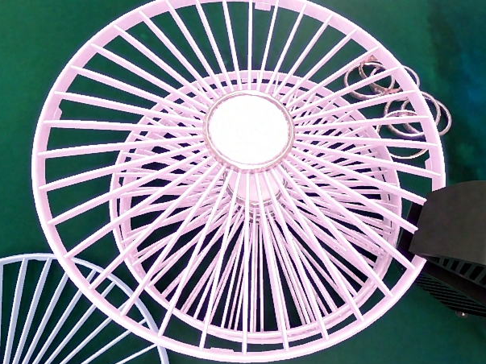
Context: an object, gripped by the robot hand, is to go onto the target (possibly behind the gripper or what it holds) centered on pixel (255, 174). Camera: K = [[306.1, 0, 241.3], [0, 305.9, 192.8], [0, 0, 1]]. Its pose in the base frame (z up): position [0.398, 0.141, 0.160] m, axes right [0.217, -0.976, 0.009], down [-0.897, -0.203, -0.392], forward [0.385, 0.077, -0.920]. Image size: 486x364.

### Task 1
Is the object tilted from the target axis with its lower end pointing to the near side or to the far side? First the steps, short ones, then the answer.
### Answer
If it were straight, the object would be seen about 32° from end-on
It's seen about 29° from end-on
Its top leans 32 - 29 = 3° to the near side, so its lower end points to the far side
=> Far side
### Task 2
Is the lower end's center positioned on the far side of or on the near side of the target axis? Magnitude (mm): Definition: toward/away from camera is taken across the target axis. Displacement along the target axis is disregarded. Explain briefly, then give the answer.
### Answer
Lower end at (246,144), target at (255,174)
Gap along the axis ≈ 33.2 mm
Pushed straight on, it lands at (244,182)
Its miss has a component of 8.7 px to the near side
Scale that way ≈ 1.9 px/mm
Offset = 8.7 / 1.9 = 4.6 mm
=> 4.6 mm to the near side
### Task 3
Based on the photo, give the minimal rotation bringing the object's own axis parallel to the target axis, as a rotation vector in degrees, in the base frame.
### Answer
[-5, 3, 0]
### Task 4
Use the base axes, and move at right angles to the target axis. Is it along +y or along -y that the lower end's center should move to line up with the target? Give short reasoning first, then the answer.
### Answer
Move right ≈ 4.9 mm, along [0.14, -0.99, 0.00]
Move to the far side ≈ 4.6 mm, along [0.99, 0.14, 0.00]
y: 4.9 × -0.99 + 4.6 × 0.14 = -4.2 mm
=> -y
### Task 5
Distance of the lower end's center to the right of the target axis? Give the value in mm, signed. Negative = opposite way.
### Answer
-4.9
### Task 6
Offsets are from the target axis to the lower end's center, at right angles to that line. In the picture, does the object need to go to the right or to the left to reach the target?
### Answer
It needs to go to the right.
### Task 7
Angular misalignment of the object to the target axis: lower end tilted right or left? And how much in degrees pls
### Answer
4° left
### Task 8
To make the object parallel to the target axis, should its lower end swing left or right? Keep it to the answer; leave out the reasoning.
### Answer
Right
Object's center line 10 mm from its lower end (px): (249,130)
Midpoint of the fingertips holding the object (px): (416,220)
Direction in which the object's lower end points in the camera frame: [-0.08, 0.33, 0.94]
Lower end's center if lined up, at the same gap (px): (260,135)
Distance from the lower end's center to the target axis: 6.7 mm
